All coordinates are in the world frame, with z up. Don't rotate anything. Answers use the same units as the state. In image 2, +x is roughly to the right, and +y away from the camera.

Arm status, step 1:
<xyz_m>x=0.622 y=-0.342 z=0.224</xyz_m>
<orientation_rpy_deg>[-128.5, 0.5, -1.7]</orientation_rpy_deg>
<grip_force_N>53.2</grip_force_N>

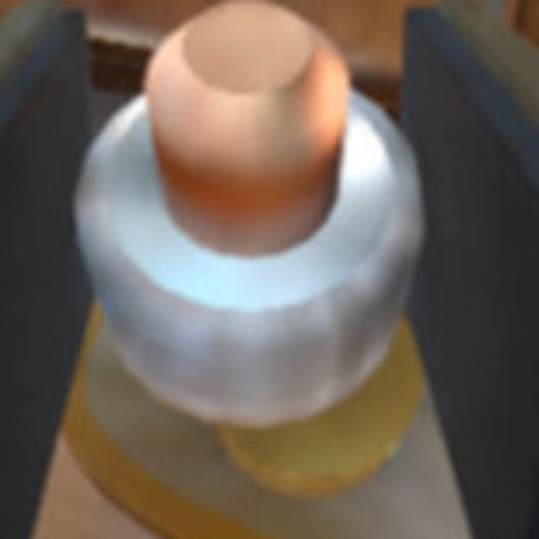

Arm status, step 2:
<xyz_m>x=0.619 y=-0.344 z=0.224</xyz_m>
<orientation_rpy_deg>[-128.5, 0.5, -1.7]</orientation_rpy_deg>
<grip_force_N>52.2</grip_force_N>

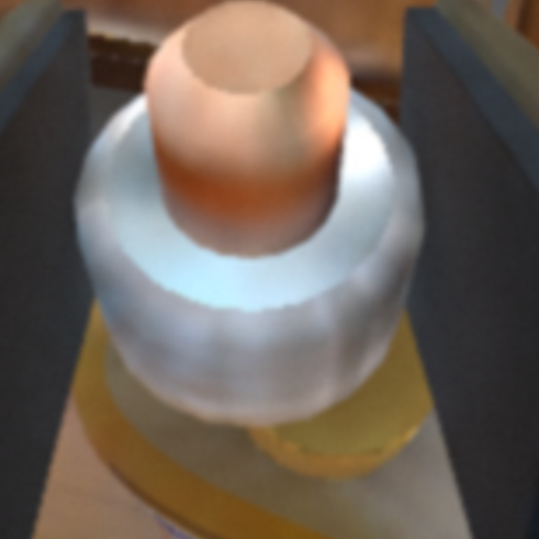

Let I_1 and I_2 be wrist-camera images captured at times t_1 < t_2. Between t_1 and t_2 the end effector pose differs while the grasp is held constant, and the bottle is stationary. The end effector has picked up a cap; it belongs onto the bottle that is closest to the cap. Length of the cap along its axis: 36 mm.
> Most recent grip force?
52.2 N
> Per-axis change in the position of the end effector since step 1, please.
x=-0.003 y=-0.002 z=0.000
